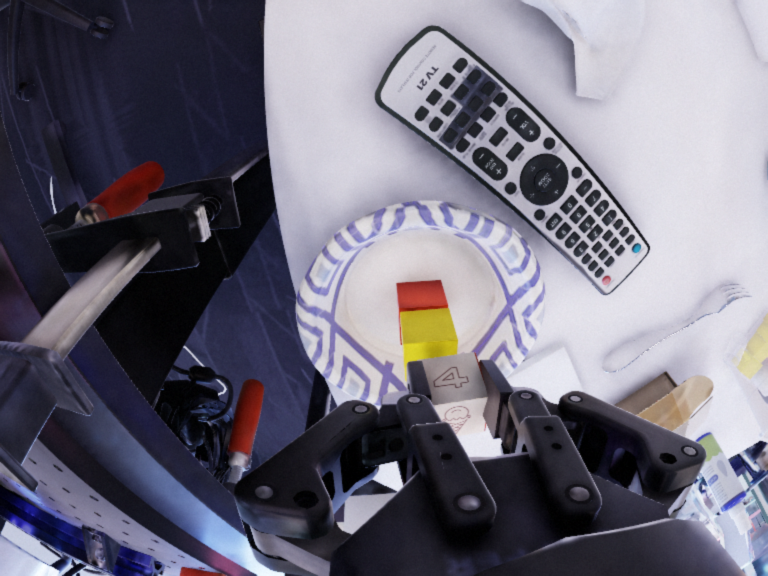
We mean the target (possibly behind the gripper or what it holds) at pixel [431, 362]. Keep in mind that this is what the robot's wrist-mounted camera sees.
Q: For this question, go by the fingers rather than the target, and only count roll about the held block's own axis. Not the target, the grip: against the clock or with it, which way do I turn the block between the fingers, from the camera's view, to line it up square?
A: with
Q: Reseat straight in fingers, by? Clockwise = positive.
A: +8°
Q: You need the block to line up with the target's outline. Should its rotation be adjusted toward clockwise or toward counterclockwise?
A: It should be adjusted toward clockwise.
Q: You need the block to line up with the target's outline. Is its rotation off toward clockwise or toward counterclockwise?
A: It's off toward counterclockwise.
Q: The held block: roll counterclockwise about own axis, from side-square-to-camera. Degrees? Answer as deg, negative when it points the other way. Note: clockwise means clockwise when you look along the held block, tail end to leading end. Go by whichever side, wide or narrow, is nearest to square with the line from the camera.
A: -8
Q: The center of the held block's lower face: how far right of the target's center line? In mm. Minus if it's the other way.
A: 6.4
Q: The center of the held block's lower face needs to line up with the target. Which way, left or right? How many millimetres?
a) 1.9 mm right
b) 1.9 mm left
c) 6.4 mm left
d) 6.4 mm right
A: c
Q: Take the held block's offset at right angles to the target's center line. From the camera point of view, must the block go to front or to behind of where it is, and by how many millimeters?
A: To behind, 3.7 mm
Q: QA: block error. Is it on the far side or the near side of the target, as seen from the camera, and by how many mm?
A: Near side, 3.7 mm
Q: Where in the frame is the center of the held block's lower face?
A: (446, 375)
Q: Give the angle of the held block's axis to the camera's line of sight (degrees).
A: 48°
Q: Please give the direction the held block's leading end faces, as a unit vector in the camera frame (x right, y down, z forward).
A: [-0.04, -0.55, 0.84]
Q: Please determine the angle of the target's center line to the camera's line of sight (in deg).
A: 45°
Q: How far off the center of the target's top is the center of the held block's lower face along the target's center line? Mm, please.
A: 14.9 mm
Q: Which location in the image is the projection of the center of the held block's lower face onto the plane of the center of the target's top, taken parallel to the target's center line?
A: (441, 355)
